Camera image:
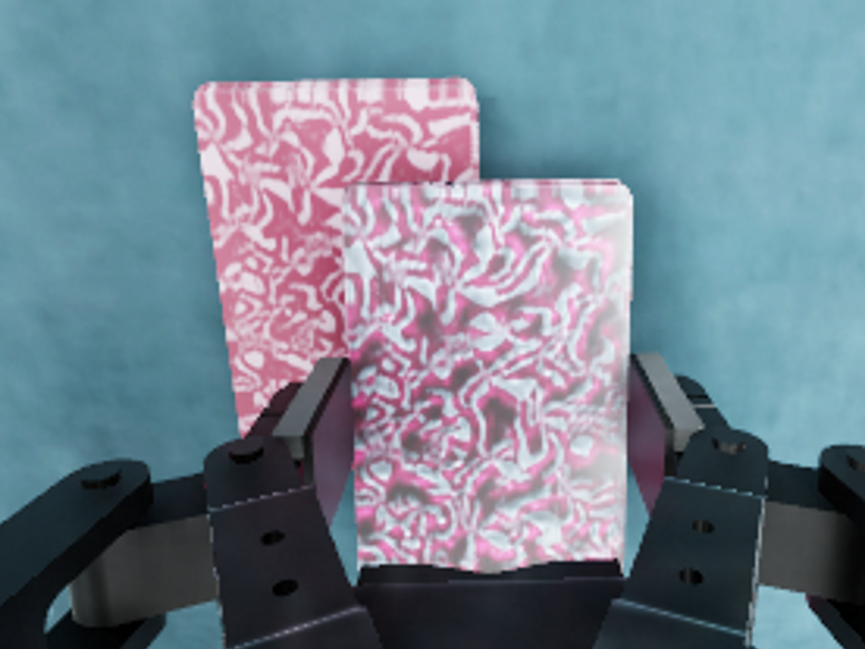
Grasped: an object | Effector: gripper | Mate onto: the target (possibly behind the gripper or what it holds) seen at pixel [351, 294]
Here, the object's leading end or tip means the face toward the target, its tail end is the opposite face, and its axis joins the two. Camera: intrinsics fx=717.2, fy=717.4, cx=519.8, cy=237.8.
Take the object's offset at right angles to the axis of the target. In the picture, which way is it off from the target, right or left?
right
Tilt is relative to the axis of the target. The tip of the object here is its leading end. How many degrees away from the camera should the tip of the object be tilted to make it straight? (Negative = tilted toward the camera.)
-7°
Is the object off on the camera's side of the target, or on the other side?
the other side
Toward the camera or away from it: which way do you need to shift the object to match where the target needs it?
Toward
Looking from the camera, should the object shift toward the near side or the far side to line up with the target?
Near side
